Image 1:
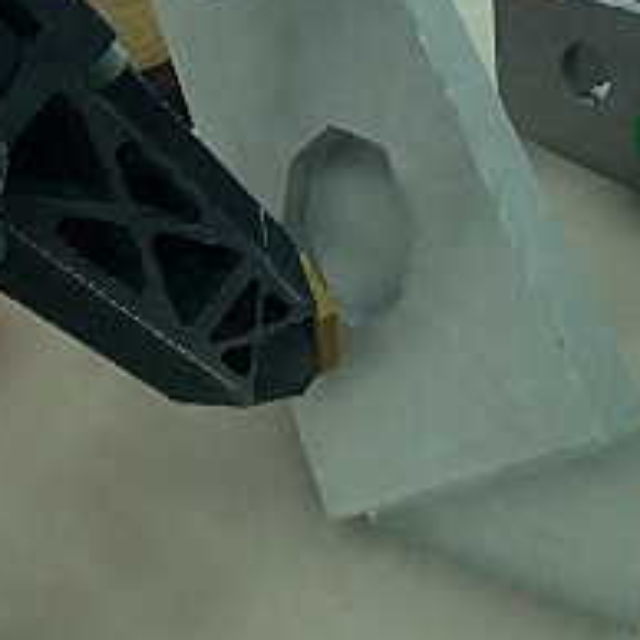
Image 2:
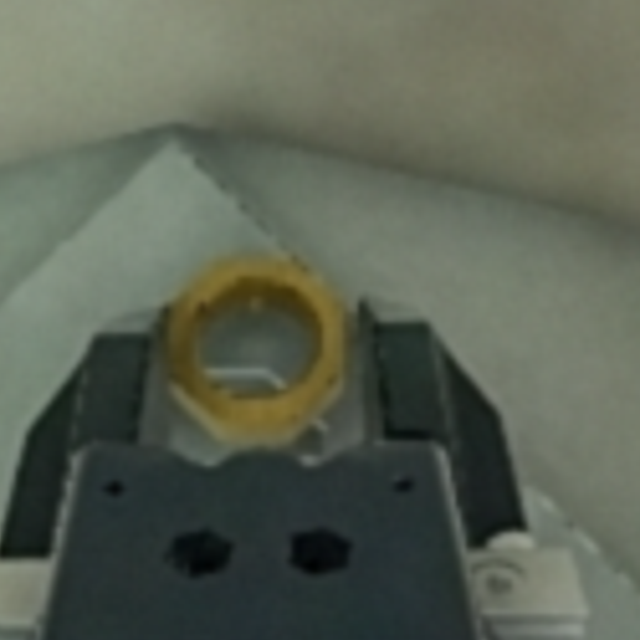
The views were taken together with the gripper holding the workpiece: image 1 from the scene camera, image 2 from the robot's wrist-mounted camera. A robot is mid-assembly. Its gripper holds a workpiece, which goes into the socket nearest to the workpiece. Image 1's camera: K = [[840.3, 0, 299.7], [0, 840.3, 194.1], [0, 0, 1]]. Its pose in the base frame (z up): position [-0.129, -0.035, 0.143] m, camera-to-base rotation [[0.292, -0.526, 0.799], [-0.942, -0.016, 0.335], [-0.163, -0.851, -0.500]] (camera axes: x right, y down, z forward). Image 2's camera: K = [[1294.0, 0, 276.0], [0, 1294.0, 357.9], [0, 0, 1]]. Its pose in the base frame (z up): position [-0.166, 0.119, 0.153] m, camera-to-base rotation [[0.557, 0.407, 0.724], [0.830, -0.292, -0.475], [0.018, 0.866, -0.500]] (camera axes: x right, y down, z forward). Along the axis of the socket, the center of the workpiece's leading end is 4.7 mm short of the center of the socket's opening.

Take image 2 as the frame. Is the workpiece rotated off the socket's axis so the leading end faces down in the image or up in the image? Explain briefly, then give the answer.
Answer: Leading end at (256, 362)
10 mm back along its center line: (255, 336)
If it were straight, that would be at (257, 352)
The difference has a component of 15.6 px up in the image
At about 6.48 px/mm, that's 15.6 / 6.48 = 2.4 mm
Its back end leans asin(2.4 / 10) = 14° that way, so its leading end points down in the image
=> Down

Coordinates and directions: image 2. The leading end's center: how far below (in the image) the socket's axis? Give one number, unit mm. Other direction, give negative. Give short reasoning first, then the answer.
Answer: Leading end at (256, 362), socket at (224, 470)
Gap along the axis ≈ 4.7 mm
Pushed straight in, it lands at (256, 366)
Its miss has a component of 104.1 px up in the image
Scale that way ≈ 6.14 px/mm
Offset = 104.1 / 6.14 = 17.0 mm
=> -17.0

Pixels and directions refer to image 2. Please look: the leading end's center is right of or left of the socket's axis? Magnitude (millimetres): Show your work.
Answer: Leading end at (256, 362), socket at (224, 470)
Gap along the axis ≈ 4.7 mm
Pushed straight in, it lands at (256, 366)
Its miss has a component of 31.5 px right
Scale that way ≈ 6.17 px/mm
Offset = 31.5 / 6.17 = 5.1 mm
=> Right, 5.1 mm

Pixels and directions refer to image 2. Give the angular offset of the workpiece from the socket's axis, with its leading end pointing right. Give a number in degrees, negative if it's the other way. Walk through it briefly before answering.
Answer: Leading end at (256, 362)
10 mm back along its center line: (255, 336)
If it were straight, that would be at (257, 352)
The difference has a component of 2.1 px left
At about 6.58 px/mm, that's 2.1 / 6.58 = 0.3 mm
Its back end leans asin(0.3 / 10) = 2° that way, so its leading end points right
=> 2
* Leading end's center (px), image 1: (289, 305)
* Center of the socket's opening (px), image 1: (341, 225)
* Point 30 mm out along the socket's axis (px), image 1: (193, 247)
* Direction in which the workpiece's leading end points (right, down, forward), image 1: [0.77, -0.32, 0.55]
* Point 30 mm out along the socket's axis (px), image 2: (220, 455)
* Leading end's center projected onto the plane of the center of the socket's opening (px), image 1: (309, 301)

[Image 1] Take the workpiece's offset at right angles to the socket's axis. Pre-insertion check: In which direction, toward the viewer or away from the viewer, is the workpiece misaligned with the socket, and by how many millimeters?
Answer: Away from the viewer, 12.7 mm

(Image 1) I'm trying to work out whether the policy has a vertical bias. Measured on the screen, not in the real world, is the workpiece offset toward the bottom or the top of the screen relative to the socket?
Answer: Bottom

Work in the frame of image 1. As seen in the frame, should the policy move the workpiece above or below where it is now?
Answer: Above
